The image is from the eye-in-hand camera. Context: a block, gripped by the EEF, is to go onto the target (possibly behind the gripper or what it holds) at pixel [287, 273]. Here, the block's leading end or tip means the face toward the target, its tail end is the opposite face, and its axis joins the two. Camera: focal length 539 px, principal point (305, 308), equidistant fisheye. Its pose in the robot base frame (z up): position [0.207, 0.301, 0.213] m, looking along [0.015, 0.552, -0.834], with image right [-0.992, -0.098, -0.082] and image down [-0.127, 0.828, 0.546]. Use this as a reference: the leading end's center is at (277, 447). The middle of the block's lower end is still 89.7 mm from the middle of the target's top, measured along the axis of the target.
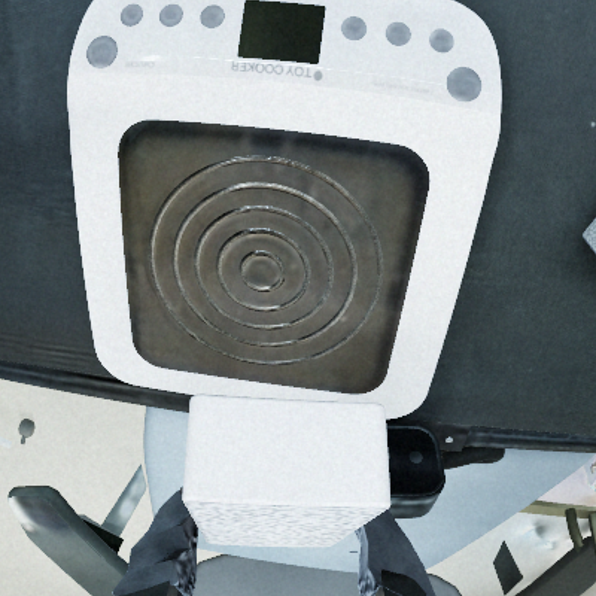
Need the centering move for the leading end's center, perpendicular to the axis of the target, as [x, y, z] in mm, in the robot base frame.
[7.2, 2.7, 0.0]

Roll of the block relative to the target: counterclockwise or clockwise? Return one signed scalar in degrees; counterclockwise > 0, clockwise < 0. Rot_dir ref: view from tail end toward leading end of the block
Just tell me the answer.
-1.9

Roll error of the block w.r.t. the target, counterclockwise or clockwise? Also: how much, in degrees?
clockwise, 1.9 degrees

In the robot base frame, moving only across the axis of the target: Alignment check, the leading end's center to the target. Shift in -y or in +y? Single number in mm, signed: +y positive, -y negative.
2.7

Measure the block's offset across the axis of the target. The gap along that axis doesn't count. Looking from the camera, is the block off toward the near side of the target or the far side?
Near side

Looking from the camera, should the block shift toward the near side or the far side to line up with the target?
Far side

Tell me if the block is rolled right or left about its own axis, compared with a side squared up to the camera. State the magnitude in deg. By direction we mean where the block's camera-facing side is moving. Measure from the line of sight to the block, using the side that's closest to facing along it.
right, 3.5 degrees

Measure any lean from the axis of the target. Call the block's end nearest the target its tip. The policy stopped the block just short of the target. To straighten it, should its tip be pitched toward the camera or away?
Its tip should be pitched away from the camera.

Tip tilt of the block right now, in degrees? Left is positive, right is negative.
+8.7°

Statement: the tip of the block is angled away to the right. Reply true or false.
false

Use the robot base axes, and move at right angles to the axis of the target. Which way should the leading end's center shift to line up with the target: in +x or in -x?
+x
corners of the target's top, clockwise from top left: (114, 74), (504, 117), (418, 425), (136, 387)
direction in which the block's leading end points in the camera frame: [0.00, -0.86, 0.52]
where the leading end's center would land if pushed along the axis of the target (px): (306, 269)
